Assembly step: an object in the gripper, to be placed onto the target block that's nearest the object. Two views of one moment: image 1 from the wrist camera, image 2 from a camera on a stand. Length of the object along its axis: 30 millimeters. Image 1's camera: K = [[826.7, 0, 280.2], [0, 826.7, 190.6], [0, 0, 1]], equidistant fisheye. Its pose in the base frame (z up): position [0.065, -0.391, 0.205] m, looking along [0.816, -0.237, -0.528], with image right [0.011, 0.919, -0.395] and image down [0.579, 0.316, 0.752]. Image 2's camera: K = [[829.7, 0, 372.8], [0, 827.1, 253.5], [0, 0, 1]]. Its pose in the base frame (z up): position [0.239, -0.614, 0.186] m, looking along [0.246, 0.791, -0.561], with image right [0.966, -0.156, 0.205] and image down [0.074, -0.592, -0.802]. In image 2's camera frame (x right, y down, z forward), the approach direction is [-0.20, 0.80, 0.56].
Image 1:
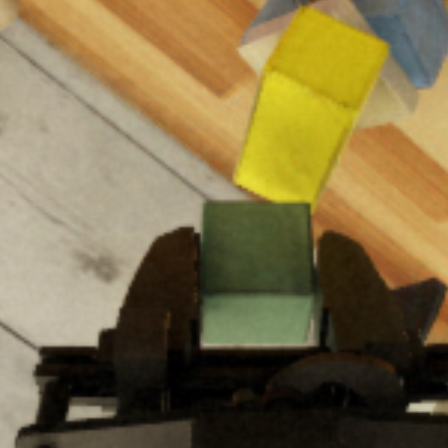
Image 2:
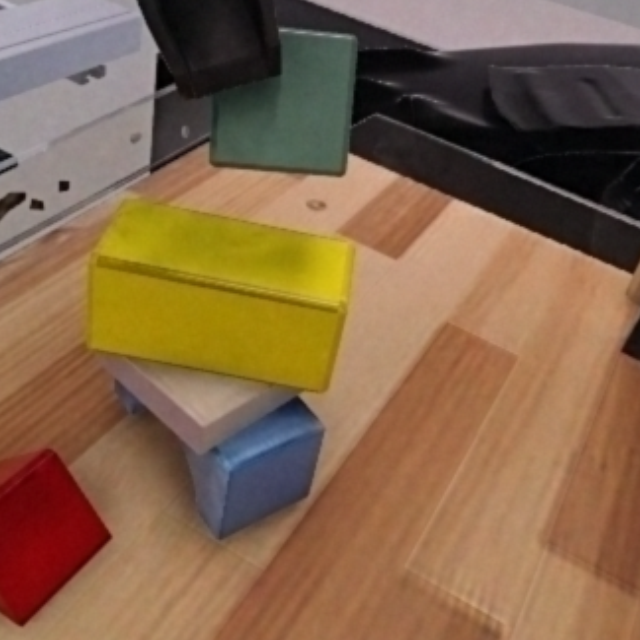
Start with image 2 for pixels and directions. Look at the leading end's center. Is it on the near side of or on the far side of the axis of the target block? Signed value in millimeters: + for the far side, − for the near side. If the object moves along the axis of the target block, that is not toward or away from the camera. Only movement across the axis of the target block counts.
+0.7

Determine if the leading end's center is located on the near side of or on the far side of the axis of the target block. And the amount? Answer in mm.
0.7 mm to the far side

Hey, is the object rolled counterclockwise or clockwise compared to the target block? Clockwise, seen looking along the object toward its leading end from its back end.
counterclockwise

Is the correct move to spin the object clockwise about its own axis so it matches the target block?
yes

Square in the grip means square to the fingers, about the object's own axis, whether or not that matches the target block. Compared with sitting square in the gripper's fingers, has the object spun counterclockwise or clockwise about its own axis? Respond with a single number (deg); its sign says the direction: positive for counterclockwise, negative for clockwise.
-1

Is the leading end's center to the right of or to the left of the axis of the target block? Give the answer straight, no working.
right

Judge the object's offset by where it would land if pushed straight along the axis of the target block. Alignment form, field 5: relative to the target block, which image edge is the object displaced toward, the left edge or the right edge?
Right edge

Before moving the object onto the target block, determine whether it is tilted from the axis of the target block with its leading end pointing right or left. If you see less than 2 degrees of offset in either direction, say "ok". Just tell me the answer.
right

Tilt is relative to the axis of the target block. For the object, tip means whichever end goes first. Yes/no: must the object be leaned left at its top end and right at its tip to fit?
no

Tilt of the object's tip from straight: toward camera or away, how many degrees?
Toward, 25°

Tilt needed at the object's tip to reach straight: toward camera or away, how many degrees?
Away, 25°
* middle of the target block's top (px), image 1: (287, 152)
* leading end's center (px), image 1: (254, 229)
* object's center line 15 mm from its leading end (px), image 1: (255, 274)
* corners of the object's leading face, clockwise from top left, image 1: (201, 198), (311, 199), (302, 256), (203, 256)
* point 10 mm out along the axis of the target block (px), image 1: (273, 178)
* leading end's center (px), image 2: (275, 167)
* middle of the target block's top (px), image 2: (231, 247)
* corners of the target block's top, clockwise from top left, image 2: (124, 193), (356, 240), (348, 307), (87, 256)
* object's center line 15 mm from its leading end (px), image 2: (280, 100)
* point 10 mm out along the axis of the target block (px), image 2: (235, 213)
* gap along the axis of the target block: 23.6 mm
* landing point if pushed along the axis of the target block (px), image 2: (262, 250)
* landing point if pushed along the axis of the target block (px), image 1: (287, 167)

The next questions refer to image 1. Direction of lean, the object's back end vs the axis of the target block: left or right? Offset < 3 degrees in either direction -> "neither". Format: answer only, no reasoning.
right

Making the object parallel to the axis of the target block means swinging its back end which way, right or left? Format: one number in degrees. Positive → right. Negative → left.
-24
